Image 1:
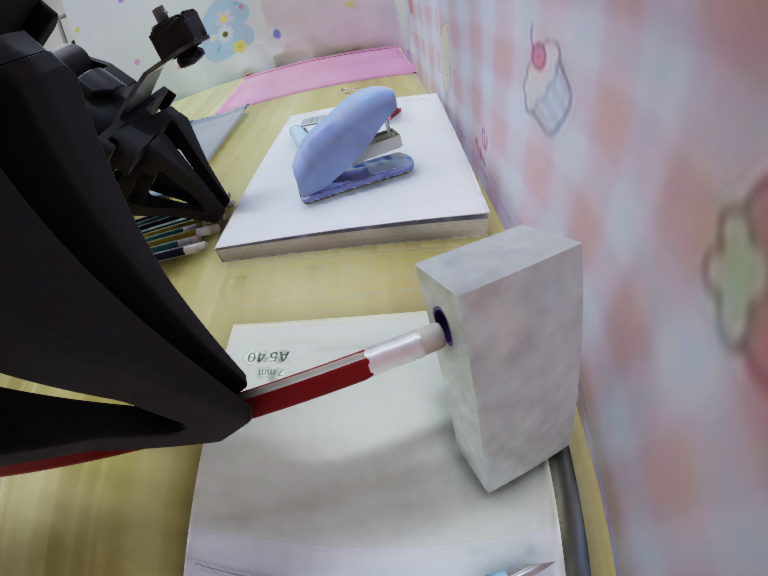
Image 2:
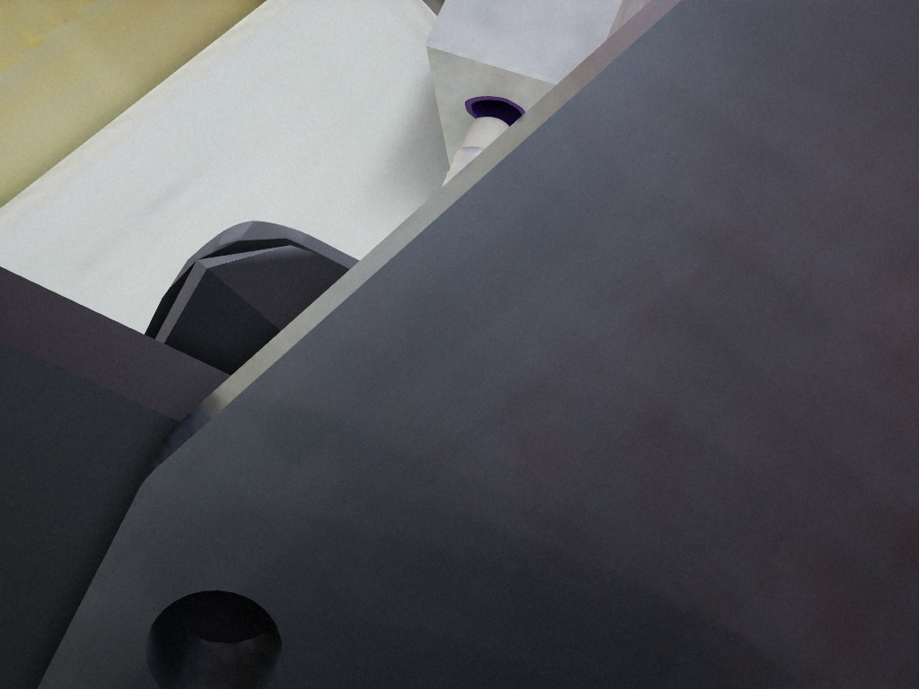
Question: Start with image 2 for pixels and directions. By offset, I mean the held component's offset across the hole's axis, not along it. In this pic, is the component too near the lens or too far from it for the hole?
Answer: Too far
